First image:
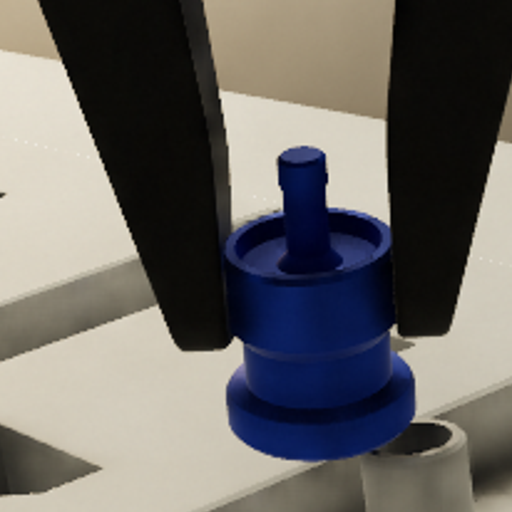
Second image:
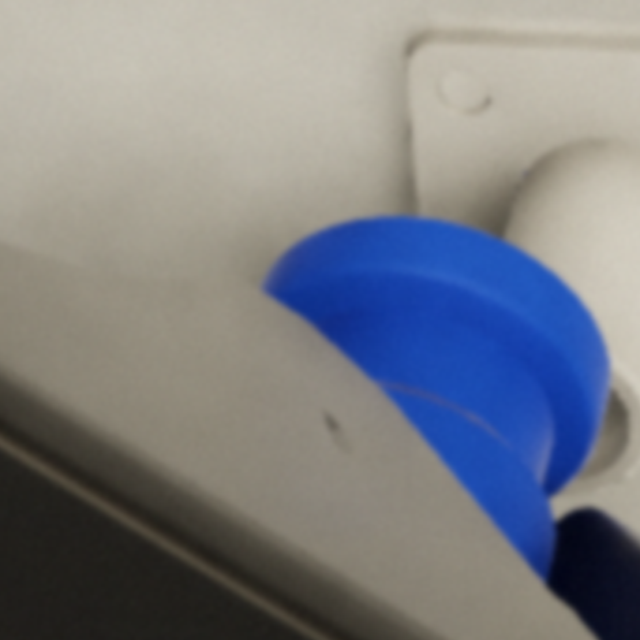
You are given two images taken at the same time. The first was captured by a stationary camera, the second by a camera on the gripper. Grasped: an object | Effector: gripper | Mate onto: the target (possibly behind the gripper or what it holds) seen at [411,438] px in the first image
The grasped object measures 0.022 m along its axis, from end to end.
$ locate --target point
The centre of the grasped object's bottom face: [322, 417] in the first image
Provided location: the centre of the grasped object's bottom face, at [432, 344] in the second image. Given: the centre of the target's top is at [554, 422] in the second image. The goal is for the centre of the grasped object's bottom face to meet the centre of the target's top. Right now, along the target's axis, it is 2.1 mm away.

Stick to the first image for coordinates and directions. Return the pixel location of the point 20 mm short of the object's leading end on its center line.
[303, 180]
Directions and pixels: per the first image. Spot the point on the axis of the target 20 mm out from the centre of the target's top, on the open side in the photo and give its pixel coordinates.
[380, 190]
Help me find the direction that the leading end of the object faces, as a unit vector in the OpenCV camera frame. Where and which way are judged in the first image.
[0.10, 0.88, 0.47]
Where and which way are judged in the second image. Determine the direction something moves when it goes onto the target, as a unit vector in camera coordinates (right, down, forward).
[0.20, -0.56, 0.81]
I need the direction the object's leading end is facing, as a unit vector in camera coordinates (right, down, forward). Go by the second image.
[0.23, -0.66, 0.71]
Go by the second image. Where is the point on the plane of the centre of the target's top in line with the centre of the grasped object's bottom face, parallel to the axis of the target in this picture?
[442, 314]
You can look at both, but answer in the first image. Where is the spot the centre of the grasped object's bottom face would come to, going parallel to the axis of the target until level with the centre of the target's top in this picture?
[325, 441]
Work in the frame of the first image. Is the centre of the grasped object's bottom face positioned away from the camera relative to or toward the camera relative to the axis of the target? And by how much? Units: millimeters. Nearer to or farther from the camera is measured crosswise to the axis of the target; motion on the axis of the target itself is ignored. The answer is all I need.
away, 1.5 mm
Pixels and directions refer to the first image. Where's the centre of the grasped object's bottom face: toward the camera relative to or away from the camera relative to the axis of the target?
away
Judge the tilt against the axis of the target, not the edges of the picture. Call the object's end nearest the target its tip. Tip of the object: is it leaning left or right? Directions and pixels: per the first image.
Left.
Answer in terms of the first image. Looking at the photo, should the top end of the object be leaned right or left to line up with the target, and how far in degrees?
Left, 3°
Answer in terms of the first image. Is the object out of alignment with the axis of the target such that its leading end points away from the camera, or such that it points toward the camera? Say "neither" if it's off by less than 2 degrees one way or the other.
away
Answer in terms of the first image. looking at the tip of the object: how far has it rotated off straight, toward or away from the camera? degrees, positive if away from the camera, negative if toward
+8°
